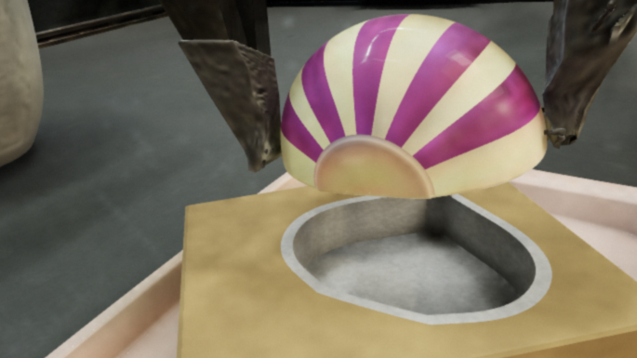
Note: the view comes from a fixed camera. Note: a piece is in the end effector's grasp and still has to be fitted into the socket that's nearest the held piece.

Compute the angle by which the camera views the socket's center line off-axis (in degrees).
56°

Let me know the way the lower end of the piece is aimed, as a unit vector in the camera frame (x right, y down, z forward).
[0.22, 0.88, 0.43]

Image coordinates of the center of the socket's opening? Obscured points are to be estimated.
(406, 245)

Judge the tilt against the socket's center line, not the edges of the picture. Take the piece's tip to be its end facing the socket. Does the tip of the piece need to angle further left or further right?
Further left

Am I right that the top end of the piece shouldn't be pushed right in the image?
No

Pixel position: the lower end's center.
(405, 152)

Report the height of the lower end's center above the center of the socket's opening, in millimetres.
25 mm

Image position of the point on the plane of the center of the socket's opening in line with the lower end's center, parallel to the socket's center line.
(404, 246)

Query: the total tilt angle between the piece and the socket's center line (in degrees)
7°
